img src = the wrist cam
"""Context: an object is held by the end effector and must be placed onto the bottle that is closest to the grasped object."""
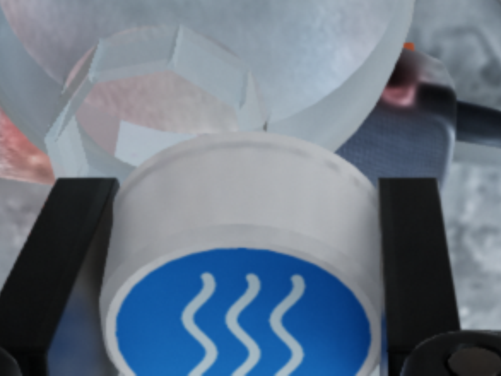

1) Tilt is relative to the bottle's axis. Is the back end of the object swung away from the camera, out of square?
Yes
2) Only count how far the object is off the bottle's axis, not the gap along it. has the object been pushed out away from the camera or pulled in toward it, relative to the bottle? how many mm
pushed out away from the camera, 2 mm
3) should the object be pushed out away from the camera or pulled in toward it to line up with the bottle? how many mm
pulled in toward the camera, 2 mm
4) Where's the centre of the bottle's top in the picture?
[154, 158]
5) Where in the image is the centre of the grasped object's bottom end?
[249, 235]
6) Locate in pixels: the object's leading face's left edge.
[108, 218]
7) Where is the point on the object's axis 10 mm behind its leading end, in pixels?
[244, 306]
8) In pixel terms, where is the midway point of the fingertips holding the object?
[251, 255]
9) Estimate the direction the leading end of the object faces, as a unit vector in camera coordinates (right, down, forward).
[0.01, -0.54, 0.84]
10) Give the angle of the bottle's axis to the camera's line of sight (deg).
29.0°
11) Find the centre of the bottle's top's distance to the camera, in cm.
17.4 cm
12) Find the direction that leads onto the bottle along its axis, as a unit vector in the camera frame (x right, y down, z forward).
[-0.01, -0.30, 0.95]
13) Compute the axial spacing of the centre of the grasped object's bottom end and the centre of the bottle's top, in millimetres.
11 mm
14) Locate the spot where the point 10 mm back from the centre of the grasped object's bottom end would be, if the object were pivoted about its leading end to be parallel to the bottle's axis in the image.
[245, 286]
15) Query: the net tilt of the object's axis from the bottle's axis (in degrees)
15.5°
